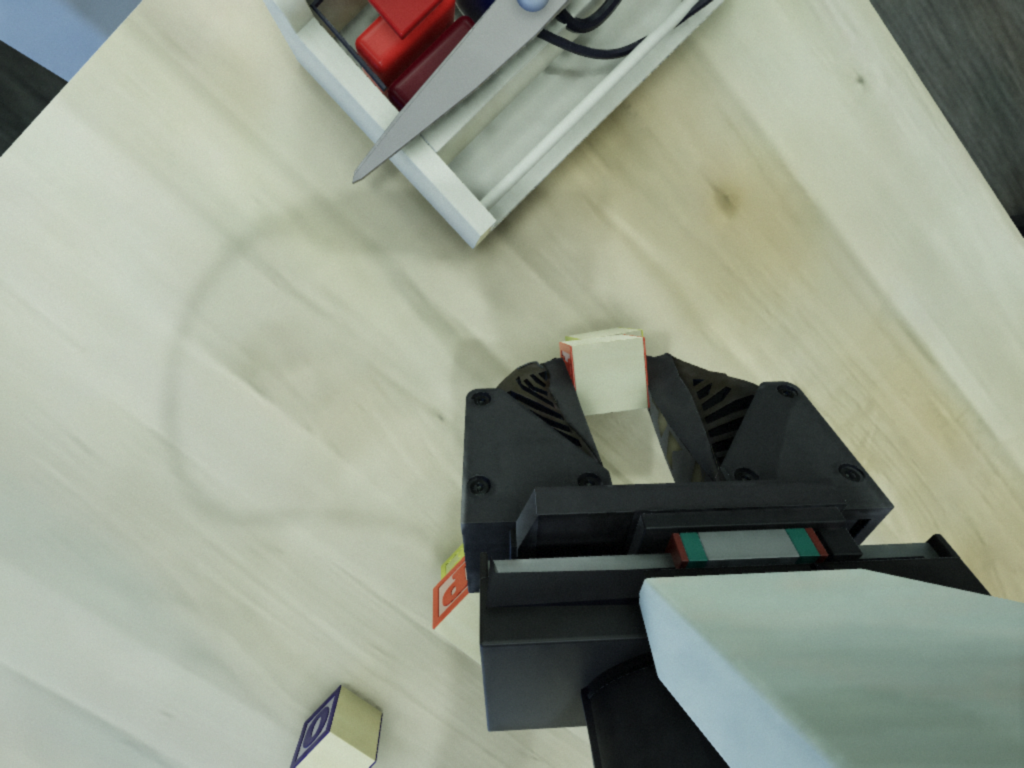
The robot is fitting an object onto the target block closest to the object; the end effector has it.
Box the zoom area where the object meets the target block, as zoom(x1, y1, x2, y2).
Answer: zoom(460, 250, 680, 470)
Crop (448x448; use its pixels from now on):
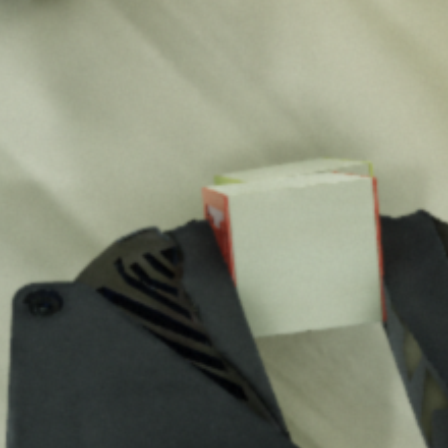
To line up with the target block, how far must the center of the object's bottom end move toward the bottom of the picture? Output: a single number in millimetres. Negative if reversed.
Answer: -5.1
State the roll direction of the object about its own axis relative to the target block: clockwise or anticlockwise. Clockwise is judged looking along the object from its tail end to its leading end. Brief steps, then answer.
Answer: Across its leading end, its midline runs from [267, 179] to [279, 305]
Matched to the target block, that would run from [265, 179] to [281, 304]
So it's rolled about 2° clockwise
=> Clockwise
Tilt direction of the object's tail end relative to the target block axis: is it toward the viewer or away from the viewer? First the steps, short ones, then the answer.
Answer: Leading end at [273, 242]
20 mm back along its center line: [295, 253]
If it were straight, that would be at [305, 254]
The difference has a component of 9.5 px toward the viewer
At about 4.57 px/mm, that's 9.5 / 4.57 = 2.1 mm
Its tail end leans asin(2.1 / 20) = 6° that way, so its leading end points away from the viewer
=> Toward
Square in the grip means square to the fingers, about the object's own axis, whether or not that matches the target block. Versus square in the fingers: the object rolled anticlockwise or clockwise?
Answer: Anticlockwise
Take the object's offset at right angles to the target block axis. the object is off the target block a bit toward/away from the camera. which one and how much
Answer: toward, 10.4 mm
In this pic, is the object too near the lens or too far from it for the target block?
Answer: Too near
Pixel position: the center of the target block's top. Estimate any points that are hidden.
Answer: [317, 234]
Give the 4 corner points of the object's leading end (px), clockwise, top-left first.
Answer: [201, 187], [333, 171], [343, 297], [214, 313]
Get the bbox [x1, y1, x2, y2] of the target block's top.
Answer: [246, 161, 384, 306]
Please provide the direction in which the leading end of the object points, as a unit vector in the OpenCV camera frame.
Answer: [-0.05, -0.14, 0.99]
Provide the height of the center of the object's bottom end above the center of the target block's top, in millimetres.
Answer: 2.8
